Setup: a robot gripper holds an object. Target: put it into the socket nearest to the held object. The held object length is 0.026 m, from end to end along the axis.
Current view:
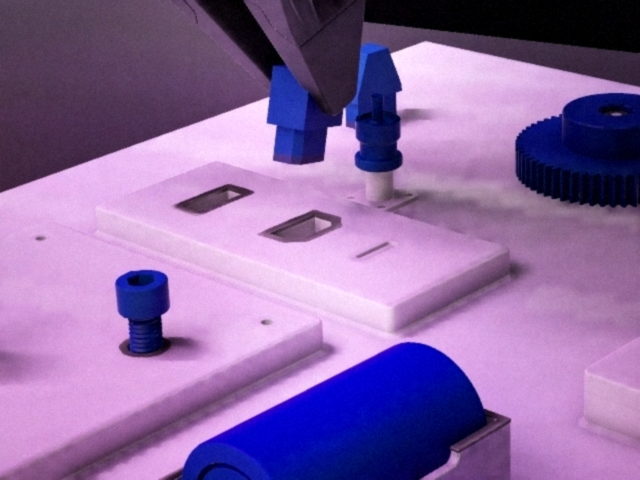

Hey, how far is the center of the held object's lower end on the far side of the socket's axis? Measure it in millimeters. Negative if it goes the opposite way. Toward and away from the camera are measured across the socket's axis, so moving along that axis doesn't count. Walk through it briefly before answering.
Leading end at (300, 160), socket at (304, 227)
Gap along the axis ≈ 19.5 mm
Pushed straight in, it lands at (303, 225)
Its miss has a component of 2.3 px to the far side
Scale that way ≈ 1.32 px/mm
Offset = 2.3 / 1.32 = 1.7 mm
So: +1.7
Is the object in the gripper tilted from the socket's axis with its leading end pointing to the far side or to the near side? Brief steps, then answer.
If it were straight, the object would be seen about 70° from end-on
It's seen about 81° from end-on
Its top leans 81 - 70 = 11° to the far side, so its leading end points to the near side
So: near side
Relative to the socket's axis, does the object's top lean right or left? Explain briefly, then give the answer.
Leading end at (300, 160)
10 mm back along its center line: (304, 125)
If it were straight, that would be at (298, 126)
The difference has a component of 5.9 px right
At about 3.6 px/mm, that's 5.9 / 3.6 = 1.6 mm
Its top leans asin(1.6 / 10) = 9° that way, so its leading end points left
So: right
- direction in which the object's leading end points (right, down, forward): [-0.12, 0.97, 0.21]
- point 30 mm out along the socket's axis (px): (300, 126)
